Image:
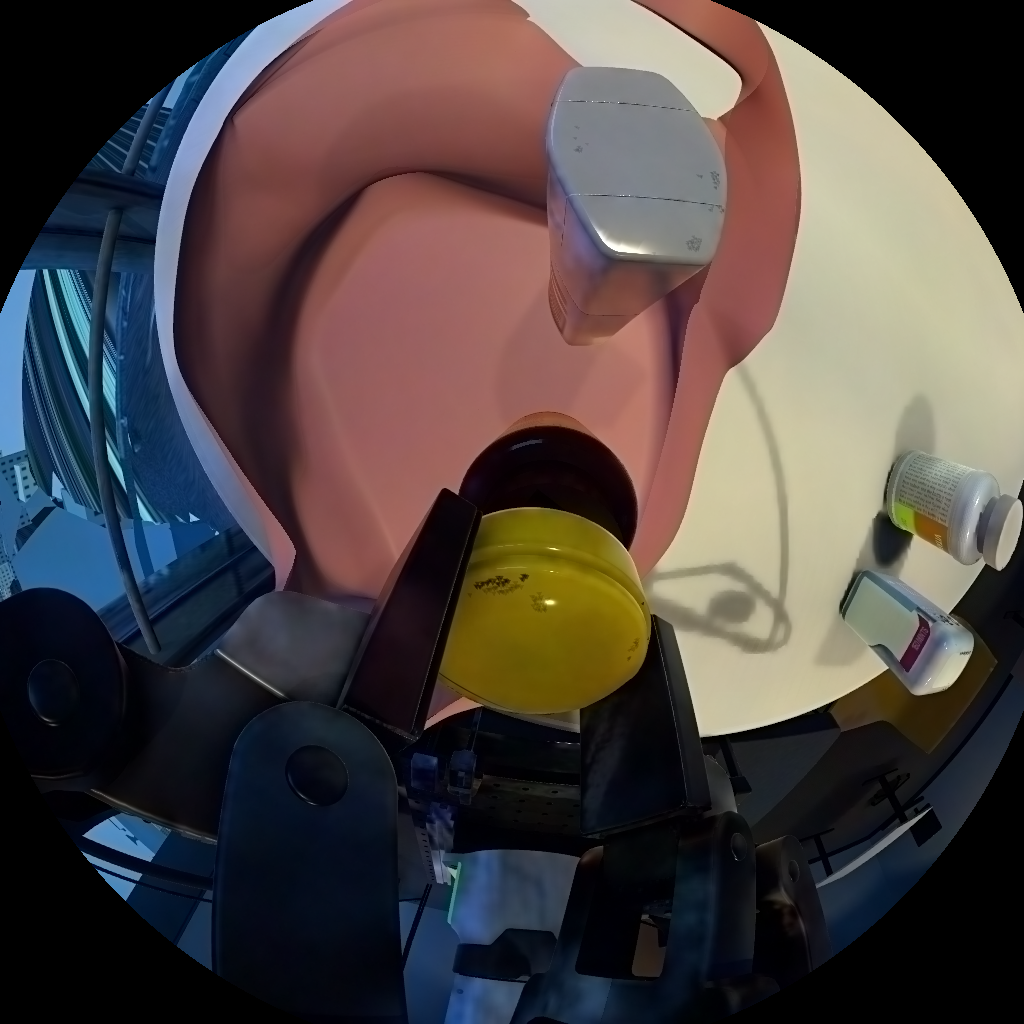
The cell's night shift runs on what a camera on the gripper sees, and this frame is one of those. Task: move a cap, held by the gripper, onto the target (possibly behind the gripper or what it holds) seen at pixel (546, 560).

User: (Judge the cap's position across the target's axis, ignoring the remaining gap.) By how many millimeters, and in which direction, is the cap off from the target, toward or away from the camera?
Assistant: 5 mm away from the camera

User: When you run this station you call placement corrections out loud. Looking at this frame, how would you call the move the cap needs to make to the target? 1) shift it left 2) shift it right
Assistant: 2

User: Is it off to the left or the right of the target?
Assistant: left

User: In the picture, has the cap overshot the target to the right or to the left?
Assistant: It has overshot to the left.

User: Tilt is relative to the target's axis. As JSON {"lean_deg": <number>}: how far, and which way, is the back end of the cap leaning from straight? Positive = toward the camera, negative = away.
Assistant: {"lean_deg": -12.6}

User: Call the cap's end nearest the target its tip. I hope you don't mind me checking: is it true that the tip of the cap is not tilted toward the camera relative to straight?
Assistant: No

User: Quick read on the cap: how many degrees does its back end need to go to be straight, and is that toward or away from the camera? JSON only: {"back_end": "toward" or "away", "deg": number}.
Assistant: {"back_end": "toward", "deg": 12.6}
